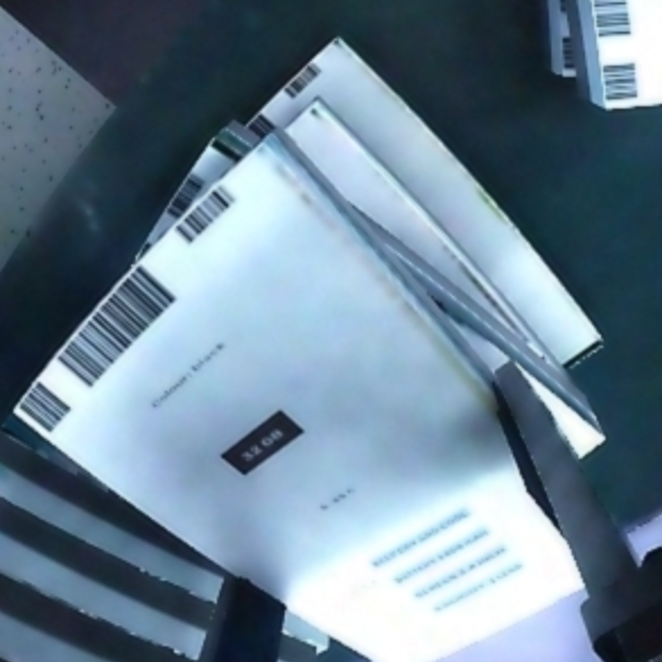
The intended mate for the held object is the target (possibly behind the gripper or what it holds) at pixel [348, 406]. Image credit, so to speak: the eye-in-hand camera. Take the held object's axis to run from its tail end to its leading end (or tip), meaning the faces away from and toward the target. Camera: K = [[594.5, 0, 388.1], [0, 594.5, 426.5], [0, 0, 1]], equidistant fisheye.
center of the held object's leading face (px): [351, 445]
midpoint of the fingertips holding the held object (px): [378, 492]
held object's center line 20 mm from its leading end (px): [352, 494]
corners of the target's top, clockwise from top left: [213, 134], [607, 438], [431, 568], [70, 374]
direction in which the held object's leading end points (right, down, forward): [-0.06, -0.59, 0.80]
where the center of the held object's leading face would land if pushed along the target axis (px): [351, 406]
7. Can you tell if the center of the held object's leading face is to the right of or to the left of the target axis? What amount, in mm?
right, 1 mm
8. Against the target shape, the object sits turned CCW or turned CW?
CW
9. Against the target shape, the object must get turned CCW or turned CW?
CCW
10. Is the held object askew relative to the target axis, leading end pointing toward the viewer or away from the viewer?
away
